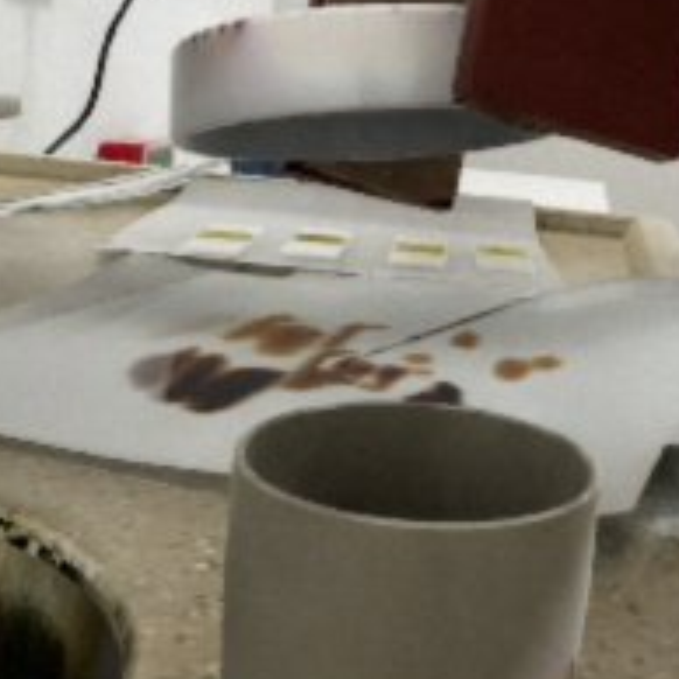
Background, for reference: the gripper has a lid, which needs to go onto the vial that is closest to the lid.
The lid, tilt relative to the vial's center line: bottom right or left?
right
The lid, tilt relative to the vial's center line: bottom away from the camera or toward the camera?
toward
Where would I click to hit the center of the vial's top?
(420, 453)
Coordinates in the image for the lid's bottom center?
(376, 138)
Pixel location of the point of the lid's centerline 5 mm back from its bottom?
(374, 92)
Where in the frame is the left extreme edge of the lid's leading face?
(172, 148)
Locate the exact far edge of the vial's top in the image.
(420, 399)
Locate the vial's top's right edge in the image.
(600, 465)
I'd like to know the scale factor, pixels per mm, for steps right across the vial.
9.4
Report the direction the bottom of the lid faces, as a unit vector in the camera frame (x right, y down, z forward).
[0.06, 0.98, -0.17]
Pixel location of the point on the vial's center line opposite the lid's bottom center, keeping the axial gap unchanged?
(449, 146)
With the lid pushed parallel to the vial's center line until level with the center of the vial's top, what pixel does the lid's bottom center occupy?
(347, 440)
